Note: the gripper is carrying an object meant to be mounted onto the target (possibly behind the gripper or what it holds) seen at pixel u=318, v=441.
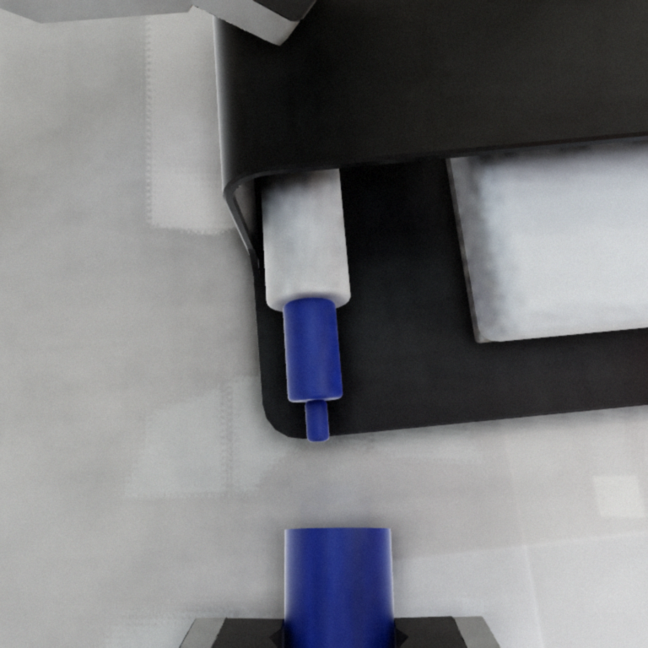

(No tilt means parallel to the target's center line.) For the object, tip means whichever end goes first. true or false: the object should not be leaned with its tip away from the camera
true

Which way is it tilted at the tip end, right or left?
right

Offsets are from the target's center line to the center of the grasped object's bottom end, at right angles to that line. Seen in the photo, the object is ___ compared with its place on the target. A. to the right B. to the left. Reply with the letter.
A

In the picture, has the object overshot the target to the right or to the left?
It has overshot to the right.

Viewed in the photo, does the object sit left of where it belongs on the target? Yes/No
No
